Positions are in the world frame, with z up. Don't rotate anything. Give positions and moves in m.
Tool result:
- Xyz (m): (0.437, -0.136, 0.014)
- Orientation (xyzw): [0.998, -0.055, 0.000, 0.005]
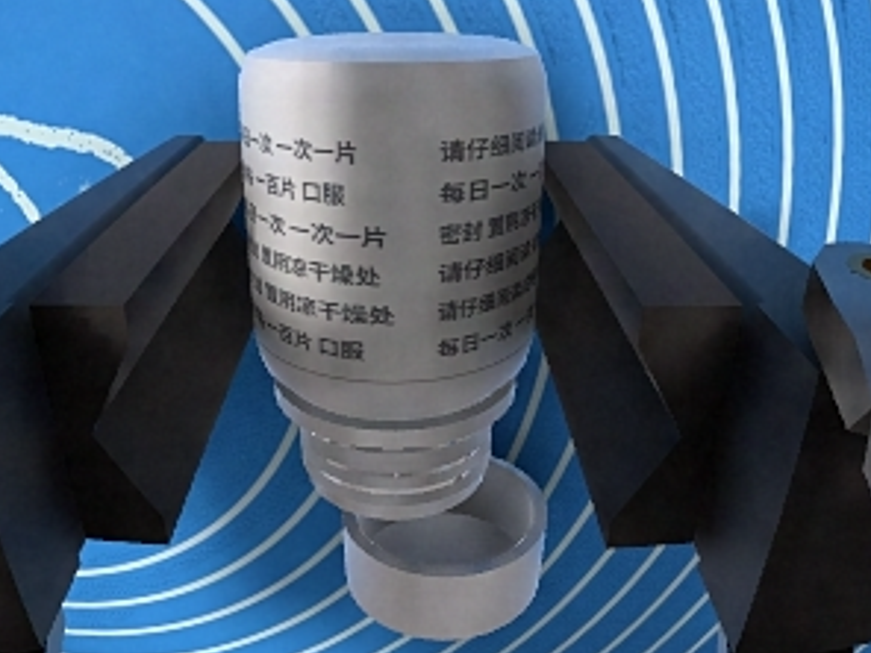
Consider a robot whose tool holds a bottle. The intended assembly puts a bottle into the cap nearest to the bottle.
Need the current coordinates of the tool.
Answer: (0.437, -0.136, 0.014)
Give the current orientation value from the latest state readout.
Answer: [0.998, -0.055, 0.000, 0.005]
